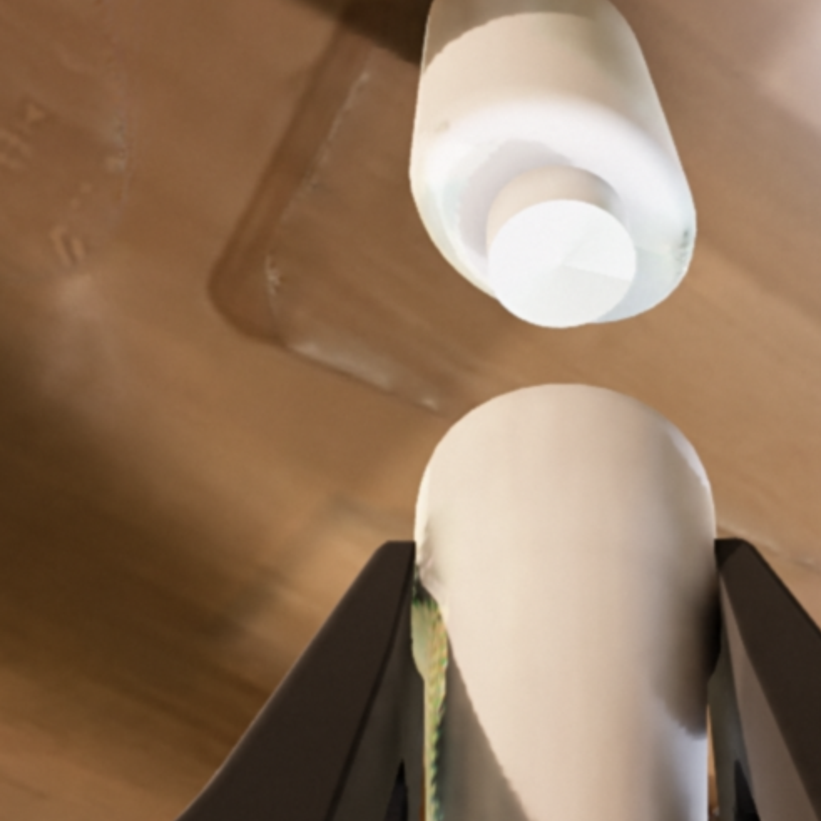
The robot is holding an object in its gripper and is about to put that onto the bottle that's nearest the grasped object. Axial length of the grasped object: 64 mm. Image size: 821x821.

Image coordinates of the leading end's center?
(565, 499)

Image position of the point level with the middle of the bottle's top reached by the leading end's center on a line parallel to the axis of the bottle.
(546, 288)

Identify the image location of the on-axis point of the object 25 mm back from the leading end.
(563, 774)

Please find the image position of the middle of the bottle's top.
(561, 265)

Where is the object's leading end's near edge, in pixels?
(552, 378)

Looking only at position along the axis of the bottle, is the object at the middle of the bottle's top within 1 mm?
No

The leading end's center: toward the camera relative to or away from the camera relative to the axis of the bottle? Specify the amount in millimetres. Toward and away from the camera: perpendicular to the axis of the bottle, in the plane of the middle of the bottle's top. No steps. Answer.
Away, 2.6 mm

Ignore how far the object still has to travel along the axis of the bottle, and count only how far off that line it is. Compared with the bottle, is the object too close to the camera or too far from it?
Too far

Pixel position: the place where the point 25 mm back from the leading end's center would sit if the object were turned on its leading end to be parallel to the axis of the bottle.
(589, 770)

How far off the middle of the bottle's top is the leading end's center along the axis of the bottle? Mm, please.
32.2 mm

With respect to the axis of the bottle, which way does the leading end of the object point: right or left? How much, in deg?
Right, 4 deg

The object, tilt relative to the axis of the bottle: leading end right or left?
Right

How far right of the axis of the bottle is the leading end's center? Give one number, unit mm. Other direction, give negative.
-1.9

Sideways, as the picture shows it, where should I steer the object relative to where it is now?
Further right
